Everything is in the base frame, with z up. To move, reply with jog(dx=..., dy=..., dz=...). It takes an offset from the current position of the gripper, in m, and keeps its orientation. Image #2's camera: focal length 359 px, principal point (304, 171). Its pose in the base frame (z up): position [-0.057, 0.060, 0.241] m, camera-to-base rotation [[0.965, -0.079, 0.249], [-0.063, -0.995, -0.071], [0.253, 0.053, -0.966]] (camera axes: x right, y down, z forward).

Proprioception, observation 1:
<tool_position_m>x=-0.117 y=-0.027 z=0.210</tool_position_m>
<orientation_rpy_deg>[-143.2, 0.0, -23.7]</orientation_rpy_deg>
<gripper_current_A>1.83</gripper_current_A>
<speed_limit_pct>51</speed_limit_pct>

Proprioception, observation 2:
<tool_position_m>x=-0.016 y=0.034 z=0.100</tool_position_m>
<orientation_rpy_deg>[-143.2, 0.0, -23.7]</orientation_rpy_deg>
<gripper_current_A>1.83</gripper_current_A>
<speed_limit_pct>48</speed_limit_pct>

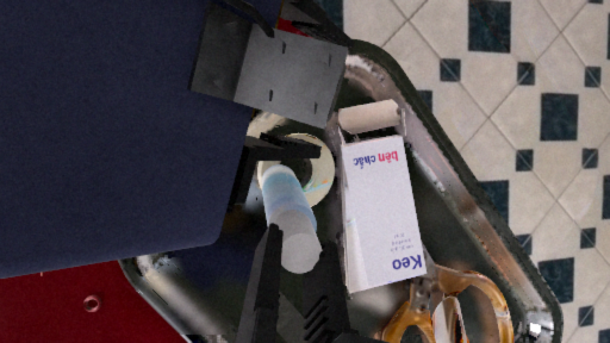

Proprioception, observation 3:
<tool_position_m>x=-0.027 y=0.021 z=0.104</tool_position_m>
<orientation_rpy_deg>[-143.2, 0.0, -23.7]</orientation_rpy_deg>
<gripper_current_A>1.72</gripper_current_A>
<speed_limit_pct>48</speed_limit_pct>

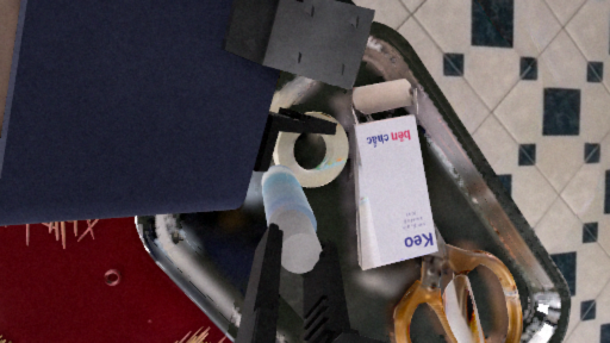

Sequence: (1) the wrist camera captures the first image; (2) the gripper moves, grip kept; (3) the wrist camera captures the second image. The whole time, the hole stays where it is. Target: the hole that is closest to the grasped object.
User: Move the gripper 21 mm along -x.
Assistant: jog(dx=-0.021, dy=0.000, dz=0.000)
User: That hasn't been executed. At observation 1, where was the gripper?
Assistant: x=-0.117 y=-0.027 z=0.210
